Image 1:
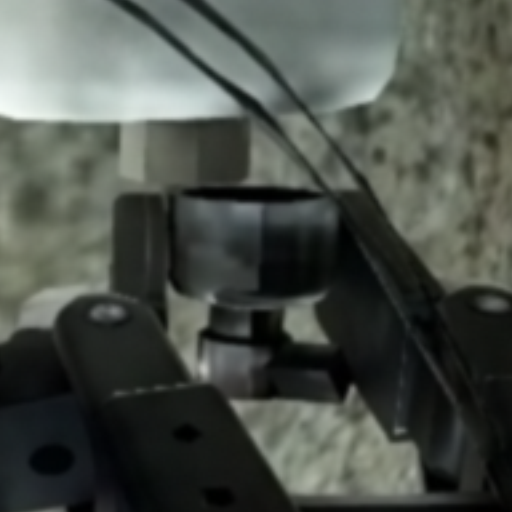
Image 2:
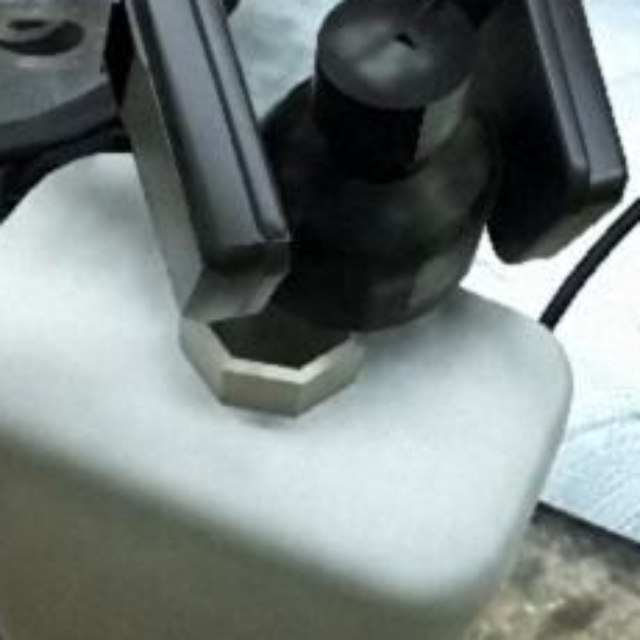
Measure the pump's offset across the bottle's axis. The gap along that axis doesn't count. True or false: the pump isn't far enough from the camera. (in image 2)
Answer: False
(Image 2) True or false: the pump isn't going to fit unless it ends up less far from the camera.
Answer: True
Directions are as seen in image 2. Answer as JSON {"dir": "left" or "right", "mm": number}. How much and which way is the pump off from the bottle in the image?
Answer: {"dir": "right", "mm": 7}
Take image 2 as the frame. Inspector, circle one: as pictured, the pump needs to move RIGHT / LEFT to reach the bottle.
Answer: Left
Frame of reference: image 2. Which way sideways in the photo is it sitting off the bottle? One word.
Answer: right
